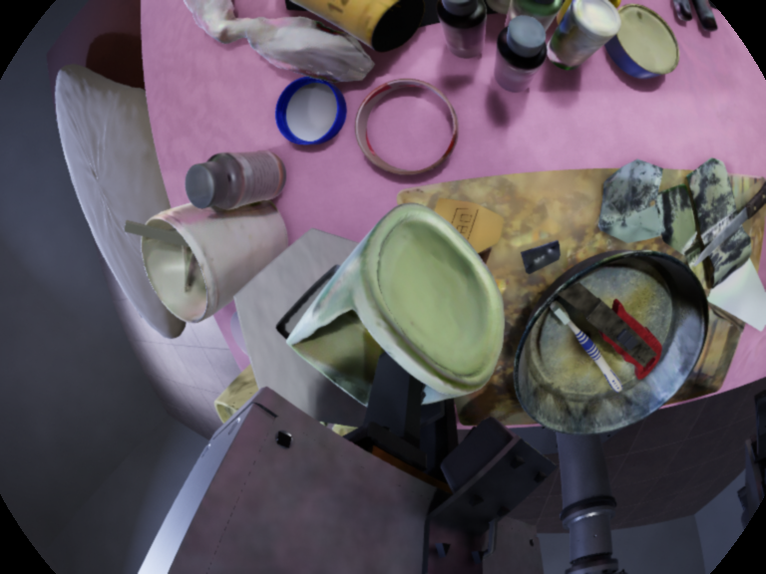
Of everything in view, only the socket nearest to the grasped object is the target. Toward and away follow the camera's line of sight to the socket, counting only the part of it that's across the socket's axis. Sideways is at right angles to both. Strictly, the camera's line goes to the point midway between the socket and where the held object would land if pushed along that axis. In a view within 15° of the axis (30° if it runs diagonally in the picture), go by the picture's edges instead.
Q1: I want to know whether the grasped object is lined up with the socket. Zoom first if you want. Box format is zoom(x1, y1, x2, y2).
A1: zoom(190, 220, 490, 520)
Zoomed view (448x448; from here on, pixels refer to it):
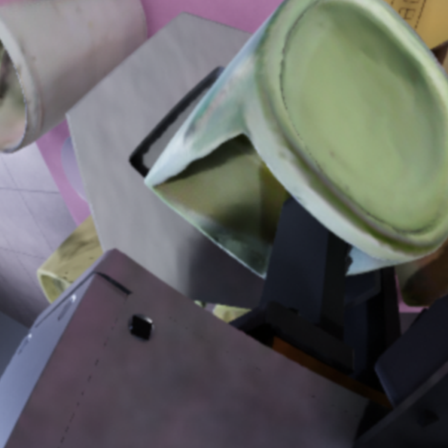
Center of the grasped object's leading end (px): x=241, y=175
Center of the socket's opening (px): x=227, y=158
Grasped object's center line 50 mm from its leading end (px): x=312, y=141
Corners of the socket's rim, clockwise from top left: x=122, y=156, x=221, y=61, x=321, y=157, x=236, y=262
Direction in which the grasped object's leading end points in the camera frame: [-0.58, 0.37, 0.72]
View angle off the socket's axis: 17 deg
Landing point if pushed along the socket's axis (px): x=225, y=183
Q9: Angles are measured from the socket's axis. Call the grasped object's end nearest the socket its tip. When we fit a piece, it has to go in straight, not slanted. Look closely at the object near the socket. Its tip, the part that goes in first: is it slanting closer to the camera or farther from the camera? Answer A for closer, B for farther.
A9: A
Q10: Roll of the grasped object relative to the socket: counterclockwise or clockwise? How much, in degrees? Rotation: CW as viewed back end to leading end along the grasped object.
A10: Counterclockwise, 5 deg
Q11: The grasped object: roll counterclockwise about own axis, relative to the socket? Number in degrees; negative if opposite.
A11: +5
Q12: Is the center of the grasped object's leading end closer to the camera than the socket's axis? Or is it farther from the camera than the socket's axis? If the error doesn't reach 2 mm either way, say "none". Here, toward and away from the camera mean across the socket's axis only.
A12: Closer
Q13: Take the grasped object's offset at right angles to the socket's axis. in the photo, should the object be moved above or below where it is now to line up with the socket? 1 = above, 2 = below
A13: 1
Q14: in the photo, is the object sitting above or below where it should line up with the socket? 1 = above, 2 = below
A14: 2
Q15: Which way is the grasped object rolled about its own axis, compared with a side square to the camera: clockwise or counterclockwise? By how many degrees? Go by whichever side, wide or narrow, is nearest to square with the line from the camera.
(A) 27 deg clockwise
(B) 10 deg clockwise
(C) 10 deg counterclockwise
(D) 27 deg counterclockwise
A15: D
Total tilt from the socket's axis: 16 deg
